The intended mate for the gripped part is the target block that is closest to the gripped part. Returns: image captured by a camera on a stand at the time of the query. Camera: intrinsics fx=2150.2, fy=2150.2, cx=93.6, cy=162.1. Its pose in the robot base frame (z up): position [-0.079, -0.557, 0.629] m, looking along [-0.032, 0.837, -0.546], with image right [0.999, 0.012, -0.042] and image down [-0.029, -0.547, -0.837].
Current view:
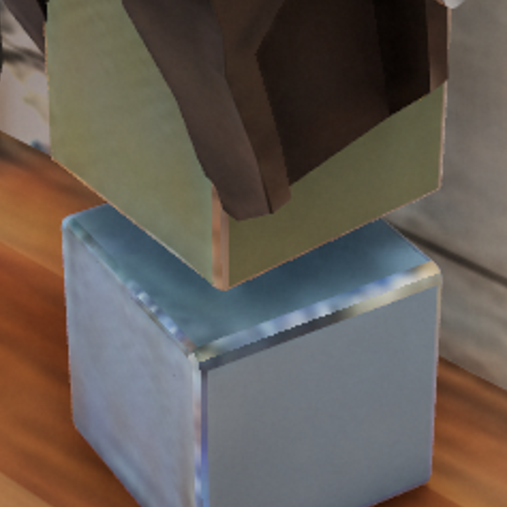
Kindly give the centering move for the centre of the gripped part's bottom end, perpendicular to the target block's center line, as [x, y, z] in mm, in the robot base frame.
[0.1, -4.1, 0.0]

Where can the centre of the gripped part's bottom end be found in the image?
(244, 175)

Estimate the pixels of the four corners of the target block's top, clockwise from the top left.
(56, 212), (291, 134), (447, 266), (196, 360)

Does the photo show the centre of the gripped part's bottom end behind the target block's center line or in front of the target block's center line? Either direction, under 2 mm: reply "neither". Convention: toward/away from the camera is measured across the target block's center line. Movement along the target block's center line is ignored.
Behind

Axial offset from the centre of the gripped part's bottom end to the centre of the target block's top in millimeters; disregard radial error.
5 mm

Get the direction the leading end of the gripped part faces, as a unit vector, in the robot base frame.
[0.00, 0.01, -1.00]

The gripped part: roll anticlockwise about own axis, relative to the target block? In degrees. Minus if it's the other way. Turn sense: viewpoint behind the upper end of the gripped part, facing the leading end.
7

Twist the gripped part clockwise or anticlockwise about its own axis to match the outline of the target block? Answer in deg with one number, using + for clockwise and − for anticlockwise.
7

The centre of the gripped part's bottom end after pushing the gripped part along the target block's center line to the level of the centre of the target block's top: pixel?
(244, 217)

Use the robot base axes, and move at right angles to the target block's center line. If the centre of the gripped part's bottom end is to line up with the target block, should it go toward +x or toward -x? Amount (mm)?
0 mm

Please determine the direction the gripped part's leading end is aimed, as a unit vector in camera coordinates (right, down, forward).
[0.04, 0.83, 0.55]

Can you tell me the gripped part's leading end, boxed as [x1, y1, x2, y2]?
[48, 71, 447, 296]

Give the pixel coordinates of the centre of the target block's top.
(247, 239)

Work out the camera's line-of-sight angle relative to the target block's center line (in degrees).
55°

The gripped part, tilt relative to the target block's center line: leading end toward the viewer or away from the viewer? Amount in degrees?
Away, 1°

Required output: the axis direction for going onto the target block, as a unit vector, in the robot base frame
[0.00, 0.00, -1.00]

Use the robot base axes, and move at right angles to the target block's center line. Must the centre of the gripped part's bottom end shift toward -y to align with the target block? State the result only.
Yes
